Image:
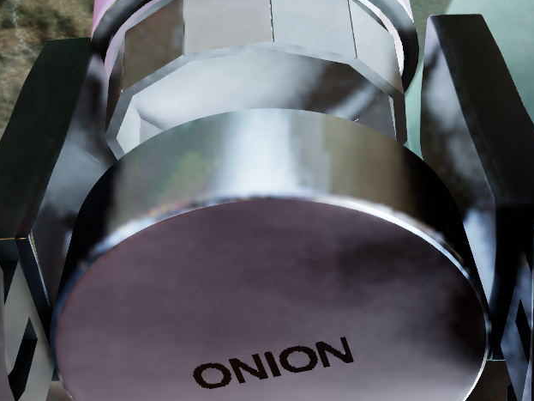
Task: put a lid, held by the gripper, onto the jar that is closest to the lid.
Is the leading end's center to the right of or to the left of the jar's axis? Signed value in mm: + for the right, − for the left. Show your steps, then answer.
Leading end at (268,266), jar at (257,139)
Gap along the axis ≈ 17.1 mm
Pushed straight on, it lands at (260,137)
Its miss has a component of 3.1 px to the right
Scale that way ≈ 8.07 px/mm
Offset = 3.1 / 8.07 = 0.4 mm
Answer: 0.4
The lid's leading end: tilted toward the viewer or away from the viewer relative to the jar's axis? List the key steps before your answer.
If it were straight, the lid would be seen about 65° from end-on
It's seen about 46° from end-on
Its back end leans 65 - 46 = 19° toward the viewer, so its leading end points away from the viewer
Answer: Away
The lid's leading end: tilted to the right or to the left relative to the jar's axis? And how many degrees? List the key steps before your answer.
Leading end at (268,266)
10 mm back along its center line: (270,339)
If it were straight, that would be at (273,356)
The difference has a component of 2.0 px to the left
At about 9.77 px/mm, that's 2.0 / 9.77 = 0.2 mm
Its back end leans asin(0.2 / 10) = 1° that way, so its leading end points to the right
Answer: Right, 1°
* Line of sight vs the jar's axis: 57°
